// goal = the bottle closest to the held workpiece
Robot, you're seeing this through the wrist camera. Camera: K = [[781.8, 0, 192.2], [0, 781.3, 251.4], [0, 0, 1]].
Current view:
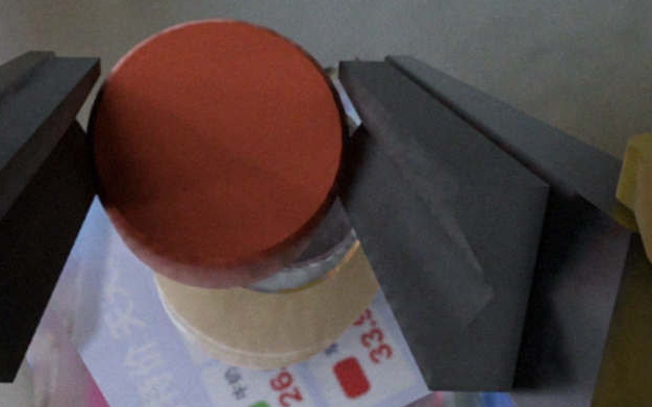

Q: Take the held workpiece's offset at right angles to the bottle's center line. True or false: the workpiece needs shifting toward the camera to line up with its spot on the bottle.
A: False

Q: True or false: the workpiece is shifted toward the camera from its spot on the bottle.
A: True

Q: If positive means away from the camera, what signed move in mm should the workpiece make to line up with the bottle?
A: +3.2 mm

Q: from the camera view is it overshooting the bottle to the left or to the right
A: to the left

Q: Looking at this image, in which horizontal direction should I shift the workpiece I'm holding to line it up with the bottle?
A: To the right.

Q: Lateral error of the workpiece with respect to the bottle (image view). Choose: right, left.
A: Left
